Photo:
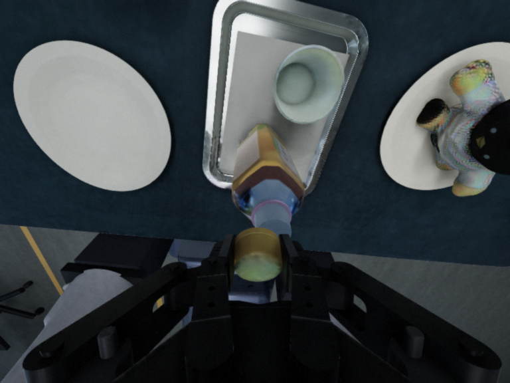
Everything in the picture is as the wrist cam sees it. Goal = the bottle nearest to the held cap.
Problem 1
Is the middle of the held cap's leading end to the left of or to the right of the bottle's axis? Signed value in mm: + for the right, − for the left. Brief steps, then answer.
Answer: Leading end at [257, 242], bottle at [273, 233]
Gap along the axis ≈ 8.9 mm
Pushed straight on, it lands at [257, 234]
Its miss has a component of 16.6 px to the left
Scale that way ≈ 1.32 px/mm
Offset = 16.6 / 1.32 = 12.6 mm
Final answer: -12.6
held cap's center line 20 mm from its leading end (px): [257, 267]
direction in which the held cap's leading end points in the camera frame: [-0.01, -0.58, 0.82]
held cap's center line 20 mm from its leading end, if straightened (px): [257, 265]
